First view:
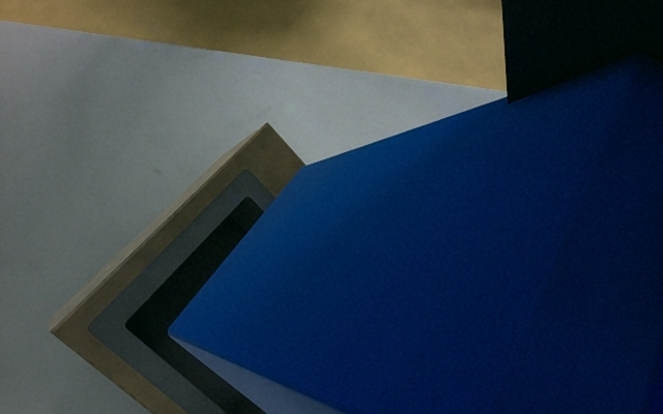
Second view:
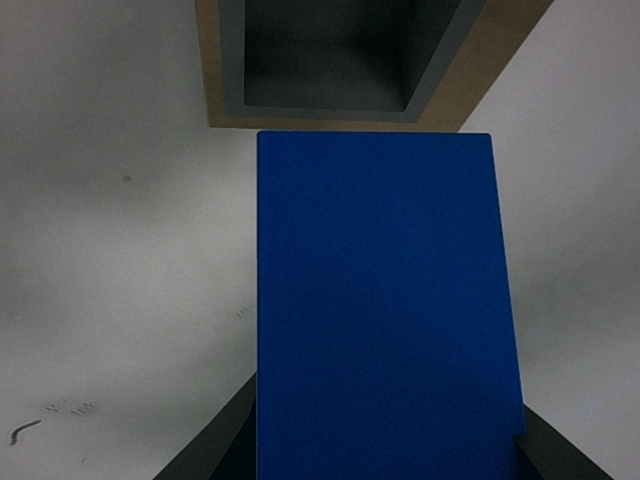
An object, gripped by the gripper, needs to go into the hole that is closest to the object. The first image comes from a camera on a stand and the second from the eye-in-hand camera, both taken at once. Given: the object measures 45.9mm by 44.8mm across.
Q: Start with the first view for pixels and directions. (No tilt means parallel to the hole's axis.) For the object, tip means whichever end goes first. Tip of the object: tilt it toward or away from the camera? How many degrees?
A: Away, 3°

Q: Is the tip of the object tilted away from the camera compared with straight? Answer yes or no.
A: no

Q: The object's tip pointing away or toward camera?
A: toward

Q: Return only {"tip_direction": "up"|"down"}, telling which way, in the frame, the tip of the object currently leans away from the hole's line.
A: {"tip_direction": "up"}

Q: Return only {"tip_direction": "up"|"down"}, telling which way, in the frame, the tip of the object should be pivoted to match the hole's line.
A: {"tip_direction": "down"}

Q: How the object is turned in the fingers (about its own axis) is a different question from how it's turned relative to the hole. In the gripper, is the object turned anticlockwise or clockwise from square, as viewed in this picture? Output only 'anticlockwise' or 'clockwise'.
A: clockwise

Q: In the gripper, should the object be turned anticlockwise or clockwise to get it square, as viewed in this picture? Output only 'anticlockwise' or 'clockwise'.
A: anticlockwise

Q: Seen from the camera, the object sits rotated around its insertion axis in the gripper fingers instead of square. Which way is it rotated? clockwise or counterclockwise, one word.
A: clockwise

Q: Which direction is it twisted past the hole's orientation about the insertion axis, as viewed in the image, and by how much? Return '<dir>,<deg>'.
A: counterclockwise,3

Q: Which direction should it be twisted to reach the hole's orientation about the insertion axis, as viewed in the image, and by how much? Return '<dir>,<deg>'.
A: clockwise,3

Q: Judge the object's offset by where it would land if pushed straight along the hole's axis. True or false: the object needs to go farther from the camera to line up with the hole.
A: False

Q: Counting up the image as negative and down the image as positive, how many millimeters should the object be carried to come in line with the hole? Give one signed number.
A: +2.4 mm

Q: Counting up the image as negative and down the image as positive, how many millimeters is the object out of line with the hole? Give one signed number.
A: -2.4 mm
